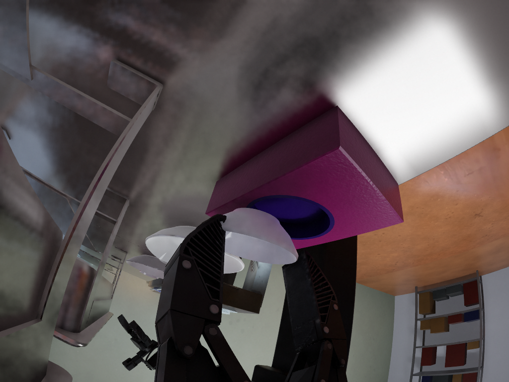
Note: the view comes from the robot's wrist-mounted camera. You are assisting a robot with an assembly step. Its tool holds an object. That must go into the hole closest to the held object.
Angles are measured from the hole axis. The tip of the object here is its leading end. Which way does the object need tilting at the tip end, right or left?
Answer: Left
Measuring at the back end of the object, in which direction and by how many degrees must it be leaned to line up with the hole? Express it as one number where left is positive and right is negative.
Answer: -3°
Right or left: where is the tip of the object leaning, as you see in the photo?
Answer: right
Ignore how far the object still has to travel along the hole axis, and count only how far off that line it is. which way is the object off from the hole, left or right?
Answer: left
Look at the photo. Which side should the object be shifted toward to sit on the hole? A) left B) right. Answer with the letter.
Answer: B
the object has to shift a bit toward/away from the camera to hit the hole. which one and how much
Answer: away, 7 mm
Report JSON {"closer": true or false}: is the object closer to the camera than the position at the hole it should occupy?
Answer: {"closer": true}
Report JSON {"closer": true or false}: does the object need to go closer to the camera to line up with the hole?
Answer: {"closer": false}
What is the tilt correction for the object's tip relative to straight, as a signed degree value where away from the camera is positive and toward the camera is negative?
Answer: +6°
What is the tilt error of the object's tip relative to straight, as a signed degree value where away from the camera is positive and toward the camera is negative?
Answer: -6°
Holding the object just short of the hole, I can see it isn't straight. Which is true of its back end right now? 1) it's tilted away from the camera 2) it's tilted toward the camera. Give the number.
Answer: 1
